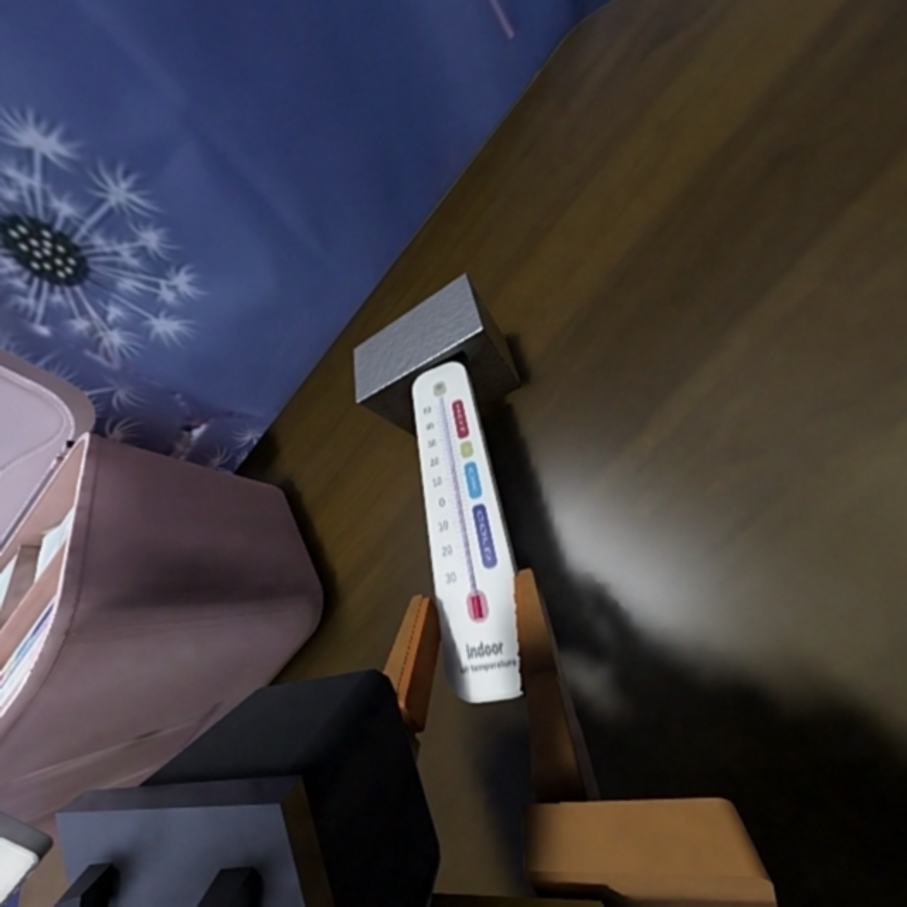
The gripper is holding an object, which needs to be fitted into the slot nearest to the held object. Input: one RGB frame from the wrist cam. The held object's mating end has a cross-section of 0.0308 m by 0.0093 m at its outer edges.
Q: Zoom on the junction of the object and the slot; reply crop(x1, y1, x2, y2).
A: crop(270, 300, 580, 610)
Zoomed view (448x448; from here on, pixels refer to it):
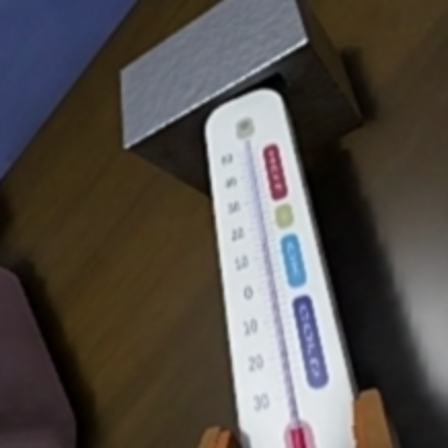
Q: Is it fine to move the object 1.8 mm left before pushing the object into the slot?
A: No. That move goes the wrong way. Tilt the object's back end 4° away from the camera, pivoting on its leading end. Roll it 10° counterclockwise, as seen from its back end. Move the object 1.8 mm right. Then slide it straight in.
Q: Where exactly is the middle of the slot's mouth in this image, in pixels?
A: (247, 98)
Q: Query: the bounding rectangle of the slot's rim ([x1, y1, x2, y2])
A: [209, 72, 288, 122]
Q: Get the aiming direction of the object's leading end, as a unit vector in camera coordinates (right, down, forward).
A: [-0.15, -0.85, 0.51]
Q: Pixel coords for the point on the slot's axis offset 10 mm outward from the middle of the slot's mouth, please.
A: (251, 119)
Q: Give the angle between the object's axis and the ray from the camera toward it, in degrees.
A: 45
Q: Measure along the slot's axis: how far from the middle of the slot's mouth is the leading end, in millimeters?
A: 2.2 mm
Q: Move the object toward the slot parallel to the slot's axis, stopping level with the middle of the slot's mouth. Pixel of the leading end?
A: (242, 99)
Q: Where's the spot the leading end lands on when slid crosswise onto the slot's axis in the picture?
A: (248, 103)
